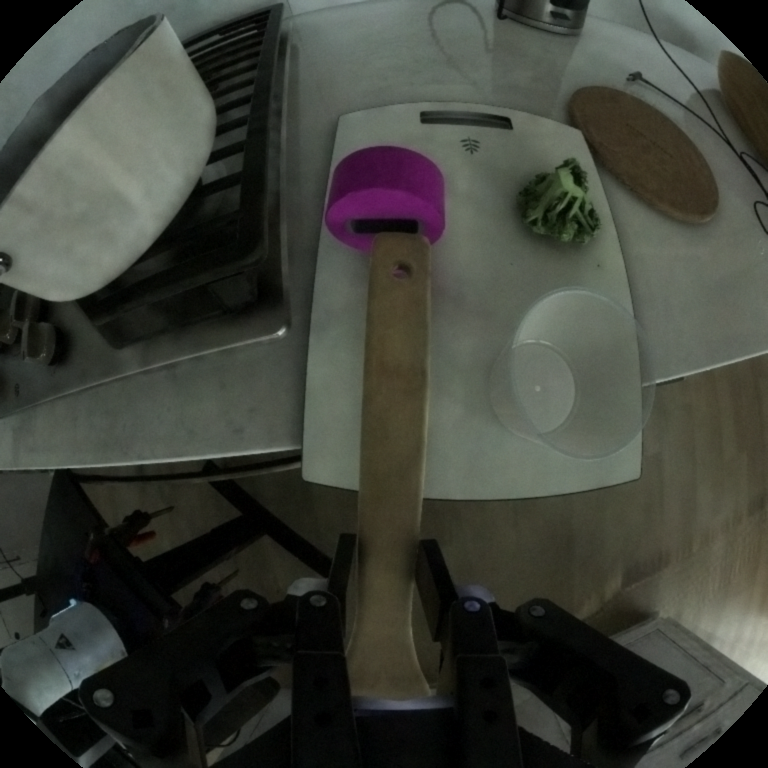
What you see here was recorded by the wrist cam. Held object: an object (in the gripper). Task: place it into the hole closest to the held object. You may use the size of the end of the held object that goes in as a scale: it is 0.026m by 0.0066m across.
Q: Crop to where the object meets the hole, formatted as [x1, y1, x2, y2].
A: [280, 180, 560, 460]
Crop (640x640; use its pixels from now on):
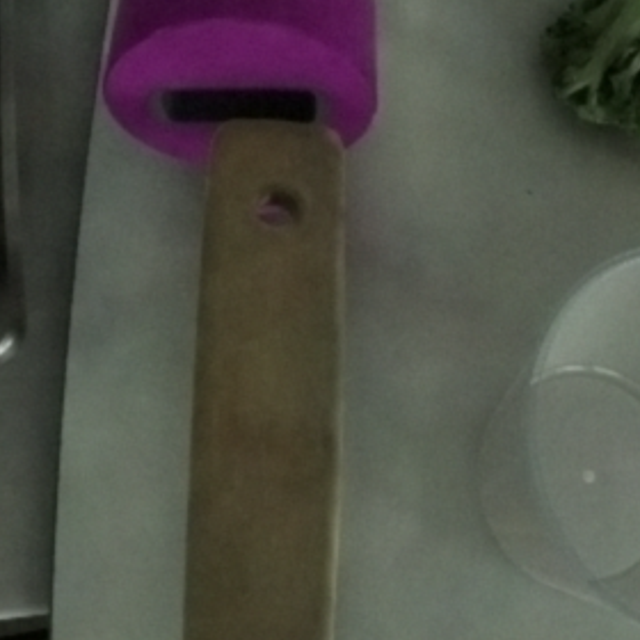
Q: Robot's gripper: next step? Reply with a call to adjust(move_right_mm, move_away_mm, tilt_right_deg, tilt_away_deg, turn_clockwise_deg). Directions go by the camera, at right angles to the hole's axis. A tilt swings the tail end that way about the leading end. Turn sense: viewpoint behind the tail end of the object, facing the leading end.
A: adjust(-8.1, 4.1, -1, 0, -7)
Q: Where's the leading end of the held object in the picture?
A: (278,125)
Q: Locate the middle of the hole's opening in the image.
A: (239,106)
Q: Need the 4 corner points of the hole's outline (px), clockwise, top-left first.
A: (157,90), (317,90), (317,123), (167,122)
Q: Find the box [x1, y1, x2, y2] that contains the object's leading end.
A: [222, 114, 334, 136]
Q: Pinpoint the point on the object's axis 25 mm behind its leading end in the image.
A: (274,238)
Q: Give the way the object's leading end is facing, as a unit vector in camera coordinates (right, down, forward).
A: [0.05, -0.99, 0.13]
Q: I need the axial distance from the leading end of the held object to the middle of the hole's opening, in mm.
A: 6.5
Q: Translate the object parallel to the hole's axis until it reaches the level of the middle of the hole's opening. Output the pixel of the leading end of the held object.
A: (280,98)
